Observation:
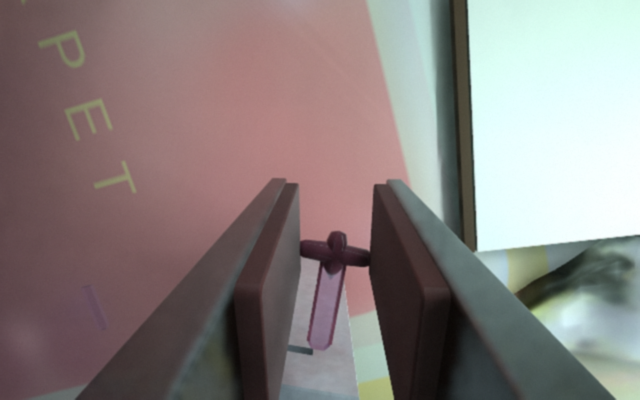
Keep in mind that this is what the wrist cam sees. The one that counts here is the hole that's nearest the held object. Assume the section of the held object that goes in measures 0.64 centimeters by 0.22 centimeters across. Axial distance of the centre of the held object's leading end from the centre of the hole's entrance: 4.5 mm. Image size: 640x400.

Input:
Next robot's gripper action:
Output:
Move the held object 4.5 mm left and 4.0 mm farther from the camera. Then slide it straight in.

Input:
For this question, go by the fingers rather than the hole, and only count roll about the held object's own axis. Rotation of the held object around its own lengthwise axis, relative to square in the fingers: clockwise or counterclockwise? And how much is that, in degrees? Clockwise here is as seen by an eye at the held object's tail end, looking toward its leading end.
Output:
Counterclockwise, 1°

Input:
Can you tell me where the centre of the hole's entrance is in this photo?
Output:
(300, 349)

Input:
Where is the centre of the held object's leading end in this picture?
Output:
(317, 347)

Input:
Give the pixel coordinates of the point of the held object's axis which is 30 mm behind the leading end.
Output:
(338, 235)

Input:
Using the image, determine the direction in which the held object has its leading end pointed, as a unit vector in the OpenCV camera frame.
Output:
[-0.16, 0.97, 0.16]

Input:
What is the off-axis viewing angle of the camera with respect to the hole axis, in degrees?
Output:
55°

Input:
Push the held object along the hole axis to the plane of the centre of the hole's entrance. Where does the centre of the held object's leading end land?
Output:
(315, 362)
